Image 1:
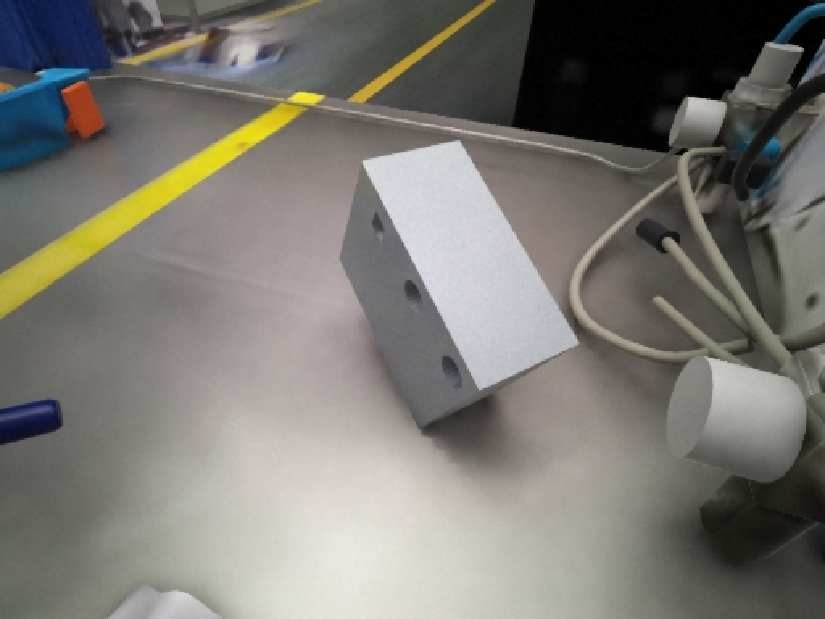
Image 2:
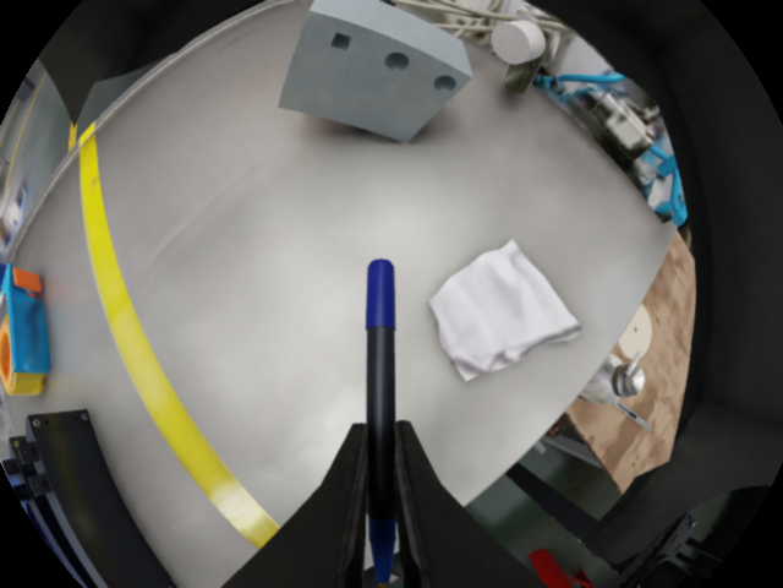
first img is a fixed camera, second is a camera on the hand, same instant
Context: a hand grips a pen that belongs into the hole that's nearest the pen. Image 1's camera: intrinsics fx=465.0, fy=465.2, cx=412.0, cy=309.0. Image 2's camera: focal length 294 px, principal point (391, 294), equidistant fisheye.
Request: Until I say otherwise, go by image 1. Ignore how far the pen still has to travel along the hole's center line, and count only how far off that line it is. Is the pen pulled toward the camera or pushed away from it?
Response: pushed
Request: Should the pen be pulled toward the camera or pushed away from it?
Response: pulled
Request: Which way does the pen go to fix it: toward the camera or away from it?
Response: Toward the camera, 7.0 mm.
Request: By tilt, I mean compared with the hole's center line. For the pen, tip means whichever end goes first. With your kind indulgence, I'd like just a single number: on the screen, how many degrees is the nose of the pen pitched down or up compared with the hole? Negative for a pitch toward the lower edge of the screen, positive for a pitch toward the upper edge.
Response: -7°
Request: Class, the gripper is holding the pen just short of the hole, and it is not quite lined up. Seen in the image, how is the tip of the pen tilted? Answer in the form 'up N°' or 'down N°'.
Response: down 7°
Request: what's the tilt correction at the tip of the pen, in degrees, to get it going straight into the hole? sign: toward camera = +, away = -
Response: +8°
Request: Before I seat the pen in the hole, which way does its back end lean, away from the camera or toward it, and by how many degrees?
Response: Toward the camera, by 8 degrees.
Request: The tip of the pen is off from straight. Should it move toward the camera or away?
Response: toward
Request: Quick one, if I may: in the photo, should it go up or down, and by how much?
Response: Down, 2.2 mm
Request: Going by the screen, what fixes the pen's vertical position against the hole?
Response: Bring it lower
